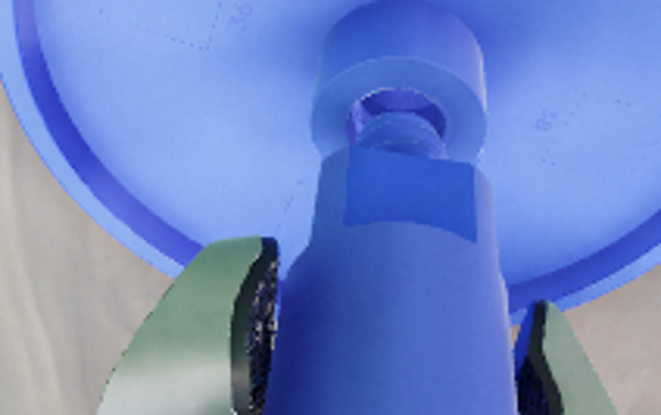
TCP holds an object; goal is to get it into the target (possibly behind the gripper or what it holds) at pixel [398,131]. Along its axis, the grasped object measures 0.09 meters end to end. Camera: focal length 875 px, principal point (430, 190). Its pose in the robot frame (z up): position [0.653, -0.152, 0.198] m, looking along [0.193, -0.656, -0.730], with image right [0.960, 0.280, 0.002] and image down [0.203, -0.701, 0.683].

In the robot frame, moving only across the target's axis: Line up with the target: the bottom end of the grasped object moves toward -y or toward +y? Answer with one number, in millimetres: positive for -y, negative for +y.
5.4
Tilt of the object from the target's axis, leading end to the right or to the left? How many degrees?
0°
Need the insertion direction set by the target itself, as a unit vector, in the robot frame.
[0.00, 0.00, -1.00]
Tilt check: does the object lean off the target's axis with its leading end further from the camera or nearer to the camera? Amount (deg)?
1° further
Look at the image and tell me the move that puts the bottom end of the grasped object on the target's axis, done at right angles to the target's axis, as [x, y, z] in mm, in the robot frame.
[0.9, -5.4, 0.0]
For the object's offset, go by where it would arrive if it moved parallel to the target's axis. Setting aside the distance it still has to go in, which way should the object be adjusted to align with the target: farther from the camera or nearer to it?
Farther
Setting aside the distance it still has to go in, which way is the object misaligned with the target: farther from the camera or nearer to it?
Nearer
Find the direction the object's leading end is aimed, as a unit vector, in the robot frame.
[0.00, -0.01, -1.00]
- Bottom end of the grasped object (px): (399, 137)
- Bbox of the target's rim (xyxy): [345, 89, 450, 170]
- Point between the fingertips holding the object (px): (394, 292)
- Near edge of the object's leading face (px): (400, 107)
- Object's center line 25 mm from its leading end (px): (397, 212)
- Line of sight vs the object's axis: 39°
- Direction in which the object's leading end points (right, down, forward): [-0.01, -0.68, 0.74]
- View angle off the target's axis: 39°
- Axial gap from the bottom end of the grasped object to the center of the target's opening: 8.8 mm
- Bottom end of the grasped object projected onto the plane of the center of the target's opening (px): (400, 114)
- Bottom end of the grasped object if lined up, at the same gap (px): (397, 155)
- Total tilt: 1°
